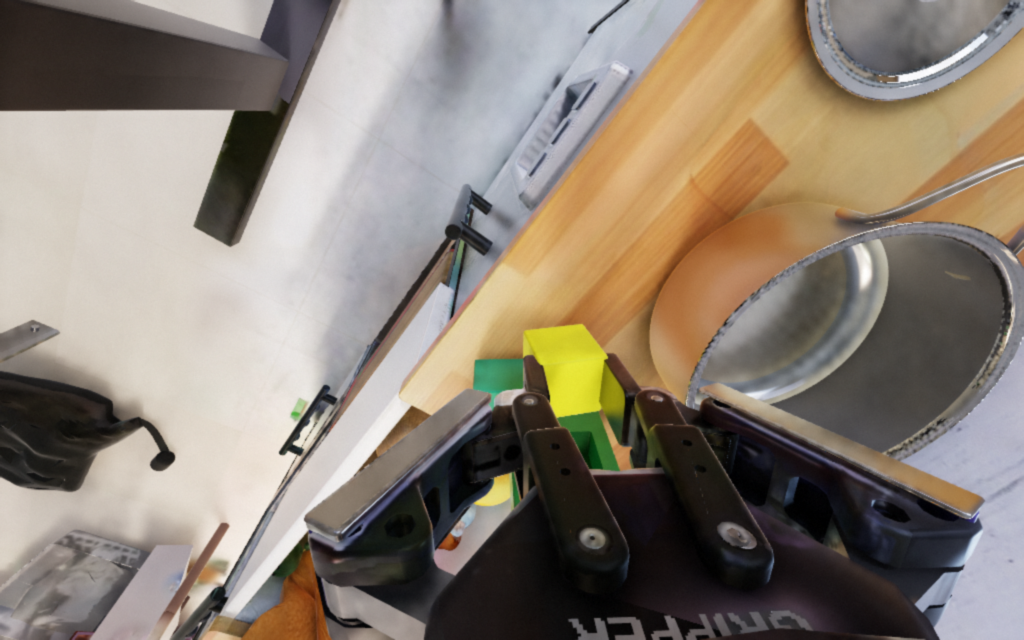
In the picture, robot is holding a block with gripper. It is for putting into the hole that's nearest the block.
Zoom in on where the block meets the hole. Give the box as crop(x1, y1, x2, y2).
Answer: crop(430, 310, 700, 580)
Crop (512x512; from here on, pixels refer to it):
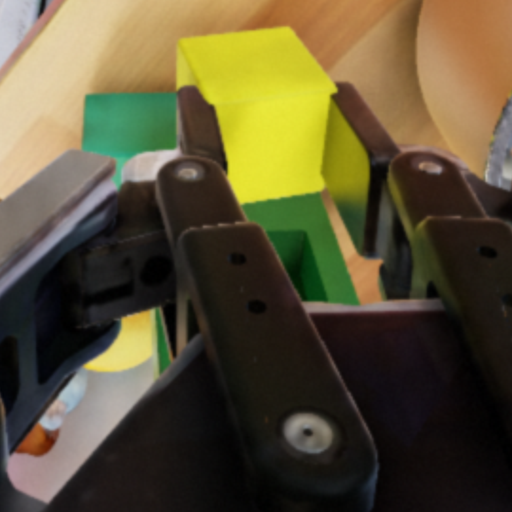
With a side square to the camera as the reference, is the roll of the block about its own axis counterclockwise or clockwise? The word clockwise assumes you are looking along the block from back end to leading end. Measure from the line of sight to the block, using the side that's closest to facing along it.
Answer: Counterclockwise
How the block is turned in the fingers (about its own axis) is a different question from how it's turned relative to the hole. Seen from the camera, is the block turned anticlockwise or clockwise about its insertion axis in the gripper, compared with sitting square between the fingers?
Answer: Anticlockwise
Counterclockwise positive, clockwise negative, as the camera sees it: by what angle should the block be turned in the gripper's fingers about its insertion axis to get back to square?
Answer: -11°
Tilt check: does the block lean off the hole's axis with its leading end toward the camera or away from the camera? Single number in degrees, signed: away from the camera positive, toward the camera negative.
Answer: 0
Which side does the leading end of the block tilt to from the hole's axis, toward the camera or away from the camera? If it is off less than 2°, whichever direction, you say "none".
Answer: none
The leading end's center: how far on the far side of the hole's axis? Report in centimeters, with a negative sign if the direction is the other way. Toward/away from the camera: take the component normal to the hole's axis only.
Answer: -0.6
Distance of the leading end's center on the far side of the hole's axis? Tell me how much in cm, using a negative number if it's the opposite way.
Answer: -0.6
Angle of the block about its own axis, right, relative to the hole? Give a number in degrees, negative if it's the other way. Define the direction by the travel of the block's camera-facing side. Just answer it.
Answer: +9
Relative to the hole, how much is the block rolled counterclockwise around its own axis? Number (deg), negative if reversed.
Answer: +9
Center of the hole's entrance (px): (264, 270)
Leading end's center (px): (246, 162)
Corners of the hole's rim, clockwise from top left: (204, 232), (306, 229), (332, 314), (216, 317)
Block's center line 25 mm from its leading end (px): (252, 76)
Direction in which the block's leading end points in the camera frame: [0.00, 0.88, 0.47]
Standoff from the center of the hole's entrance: 4.2 cm
